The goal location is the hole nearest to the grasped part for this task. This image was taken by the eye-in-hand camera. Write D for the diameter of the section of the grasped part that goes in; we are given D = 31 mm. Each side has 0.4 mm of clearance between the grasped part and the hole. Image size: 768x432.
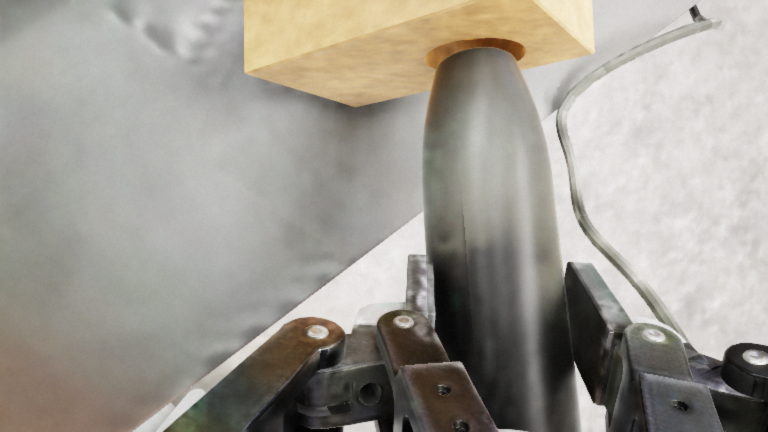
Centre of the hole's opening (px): (474, 56)
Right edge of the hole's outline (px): (526, 52)
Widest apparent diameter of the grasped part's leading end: 80 px
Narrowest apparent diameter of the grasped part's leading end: 35 px
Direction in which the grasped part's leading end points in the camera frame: [-0.05, -0.98, 0.20]
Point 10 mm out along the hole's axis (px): (475, 87)
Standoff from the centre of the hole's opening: 2 mm
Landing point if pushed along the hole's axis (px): (474, 56)
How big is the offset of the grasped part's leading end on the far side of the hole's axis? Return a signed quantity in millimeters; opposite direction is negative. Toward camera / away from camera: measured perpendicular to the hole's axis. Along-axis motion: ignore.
-1
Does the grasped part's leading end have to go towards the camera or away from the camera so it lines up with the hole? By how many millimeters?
Away, 1 mm
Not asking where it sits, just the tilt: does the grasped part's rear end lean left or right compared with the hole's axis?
Right
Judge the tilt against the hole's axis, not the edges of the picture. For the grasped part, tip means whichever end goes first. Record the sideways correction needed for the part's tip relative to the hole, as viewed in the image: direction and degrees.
Right, 3°
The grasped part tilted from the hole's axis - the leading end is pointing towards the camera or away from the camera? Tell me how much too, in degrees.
Away, 8°
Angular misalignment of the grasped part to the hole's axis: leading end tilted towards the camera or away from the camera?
Away
